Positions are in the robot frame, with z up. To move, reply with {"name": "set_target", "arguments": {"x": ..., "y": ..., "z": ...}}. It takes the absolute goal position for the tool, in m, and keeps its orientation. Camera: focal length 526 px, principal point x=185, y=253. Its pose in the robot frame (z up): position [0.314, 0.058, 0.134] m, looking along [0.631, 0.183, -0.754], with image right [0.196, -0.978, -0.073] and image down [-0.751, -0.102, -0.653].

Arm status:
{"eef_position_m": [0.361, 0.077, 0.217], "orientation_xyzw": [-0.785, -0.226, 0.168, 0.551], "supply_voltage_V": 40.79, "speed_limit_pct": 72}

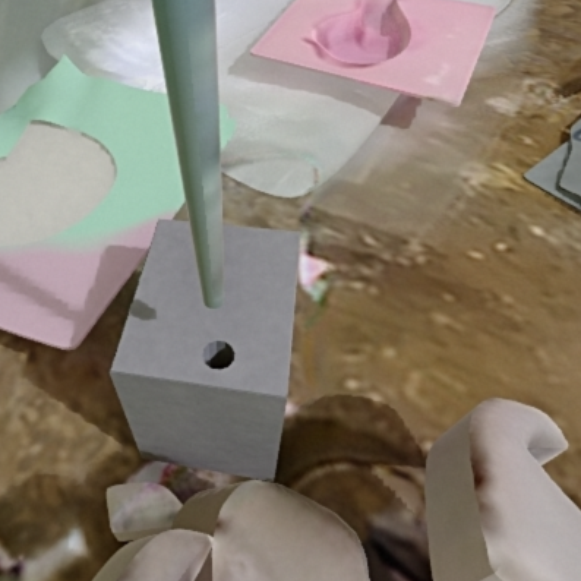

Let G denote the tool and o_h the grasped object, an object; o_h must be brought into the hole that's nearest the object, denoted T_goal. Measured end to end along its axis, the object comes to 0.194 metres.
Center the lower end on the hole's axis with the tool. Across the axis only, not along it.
{"name": "set_target", "arguments": {"x": 0.361, "y": 0.077, "z": 0.217}}

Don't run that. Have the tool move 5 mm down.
{"name": "set_target", "arguments": {"x": 0.361, "y": 0.077, "z": 0.212}}
